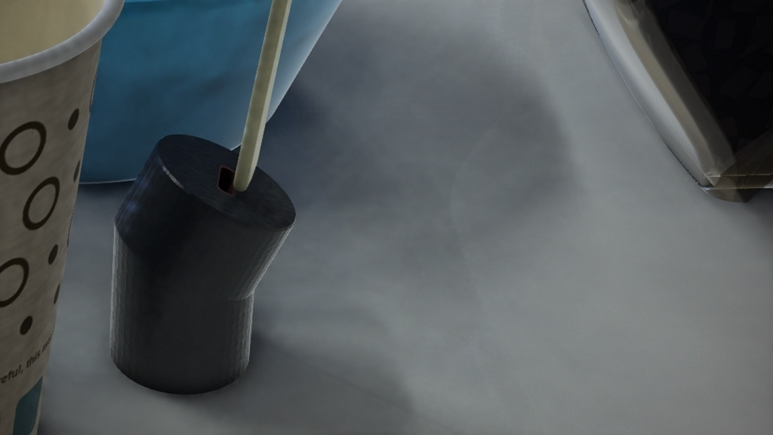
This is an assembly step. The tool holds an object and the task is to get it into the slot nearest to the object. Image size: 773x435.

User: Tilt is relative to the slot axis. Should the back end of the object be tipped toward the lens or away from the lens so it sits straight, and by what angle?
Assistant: Away from the lens, 22°
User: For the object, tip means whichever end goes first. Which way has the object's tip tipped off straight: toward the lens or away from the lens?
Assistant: Away from the lens, by 22°.
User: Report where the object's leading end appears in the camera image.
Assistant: (243, 181)
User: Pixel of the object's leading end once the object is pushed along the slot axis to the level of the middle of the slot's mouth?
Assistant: (239, 187)
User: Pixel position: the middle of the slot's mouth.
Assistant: (227, 180)
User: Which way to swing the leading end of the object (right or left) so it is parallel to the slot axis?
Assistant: left
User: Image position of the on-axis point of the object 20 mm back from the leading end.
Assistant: (257, 115)
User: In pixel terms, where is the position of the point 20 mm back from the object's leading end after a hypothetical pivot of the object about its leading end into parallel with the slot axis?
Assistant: (286, 110)
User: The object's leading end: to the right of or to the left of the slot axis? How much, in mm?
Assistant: 3.3 mm right
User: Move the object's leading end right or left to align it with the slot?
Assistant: left
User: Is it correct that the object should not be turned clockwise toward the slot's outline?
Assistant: Yes
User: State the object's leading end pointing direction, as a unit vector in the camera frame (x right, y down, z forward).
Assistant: [-0.19, 0.72, 0.67]
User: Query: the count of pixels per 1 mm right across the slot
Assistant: 4.4
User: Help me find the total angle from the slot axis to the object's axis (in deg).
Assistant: 26
